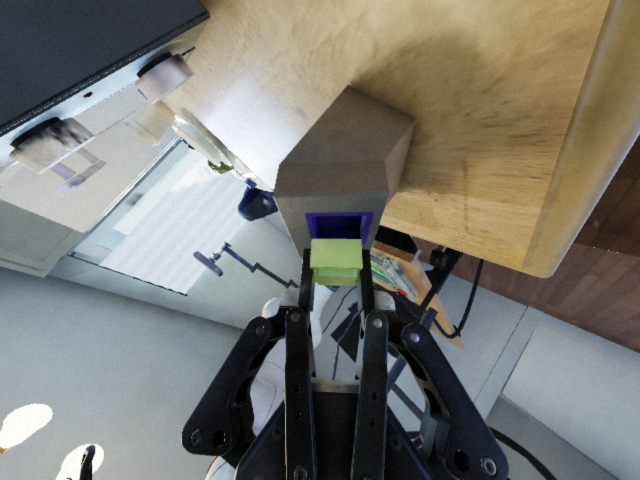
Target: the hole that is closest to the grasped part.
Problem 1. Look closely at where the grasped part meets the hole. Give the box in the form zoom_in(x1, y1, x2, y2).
zoom_in(300, 220, 400, 320)
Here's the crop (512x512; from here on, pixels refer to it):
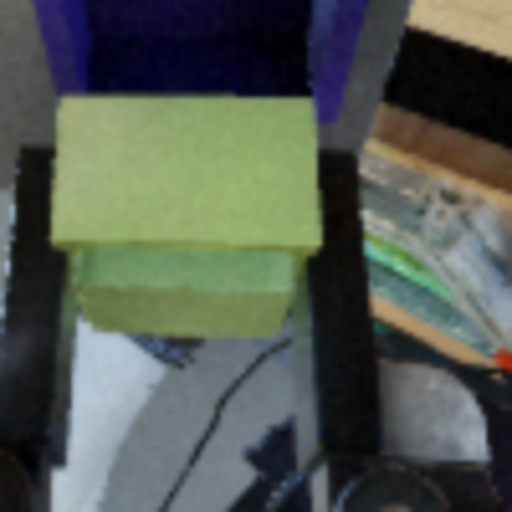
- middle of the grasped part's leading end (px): (185, 144)
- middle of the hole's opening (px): (198, 53)
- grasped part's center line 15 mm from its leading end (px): (184, 248)
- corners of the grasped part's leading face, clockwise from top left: (59, 94), (314, 96), (290, 185), (83, 182)
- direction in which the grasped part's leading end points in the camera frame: [0.04, -0.91, 0.42]
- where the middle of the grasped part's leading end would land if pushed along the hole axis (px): (185, 60)
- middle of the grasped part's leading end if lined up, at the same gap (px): (199, 138)
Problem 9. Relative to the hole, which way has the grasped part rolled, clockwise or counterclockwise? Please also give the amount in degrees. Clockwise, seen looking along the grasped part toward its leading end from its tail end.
1° clockwise
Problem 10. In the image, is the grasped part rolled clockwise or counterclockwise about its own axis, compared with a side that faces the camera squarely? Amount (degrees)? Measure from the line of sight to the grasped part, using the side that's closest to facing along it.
0°
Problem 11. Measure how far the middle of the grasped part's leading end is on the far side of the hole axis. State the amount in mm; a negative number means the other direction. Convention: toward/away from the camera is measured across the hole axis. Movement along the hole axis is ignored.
2
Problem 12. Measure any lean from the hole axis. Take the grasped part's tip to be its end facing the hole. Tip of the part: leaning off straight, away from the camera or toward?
Toward
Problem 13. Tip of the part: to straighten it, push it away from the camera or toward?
Away
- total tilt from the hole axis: 4°
